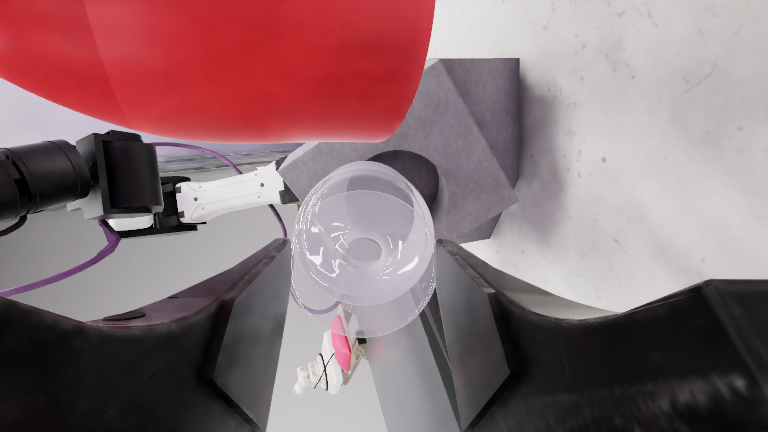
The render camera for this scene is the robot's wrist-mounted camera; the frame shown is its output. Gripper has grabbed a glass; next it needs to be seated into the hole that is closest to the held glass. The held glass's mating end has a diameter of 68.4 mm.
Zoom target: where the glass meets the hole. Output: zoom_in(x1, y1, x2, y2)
zoom_in(250, 80, 580, 410)
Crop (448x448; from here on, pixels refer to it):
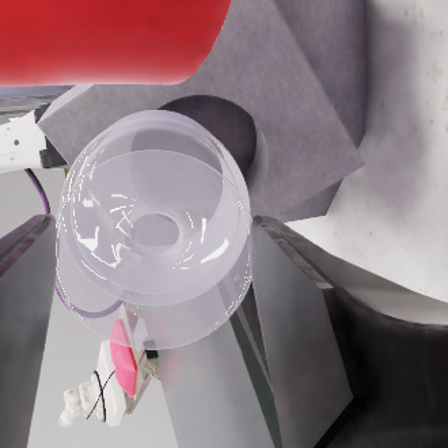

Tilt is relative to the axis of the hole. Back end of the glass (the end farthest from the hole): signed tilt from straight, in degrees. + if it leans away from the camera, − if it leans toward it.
-12°

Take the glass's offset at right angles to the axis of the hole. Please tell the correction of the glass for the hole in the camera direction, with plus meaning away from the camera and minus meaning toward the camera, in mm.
+4 mm
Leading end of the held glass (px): [156, 181]
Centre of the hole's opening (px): [199, 164]
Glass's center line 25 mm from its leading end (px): [156, 191]
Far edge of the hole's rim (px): [206, 226]
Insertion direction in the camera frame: [-0.05, -0.37, 0.93]
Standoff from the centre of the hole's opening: 27 mm
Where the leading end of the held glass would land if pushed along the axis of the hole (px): [156, 162]
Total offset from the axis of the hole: 23 mm
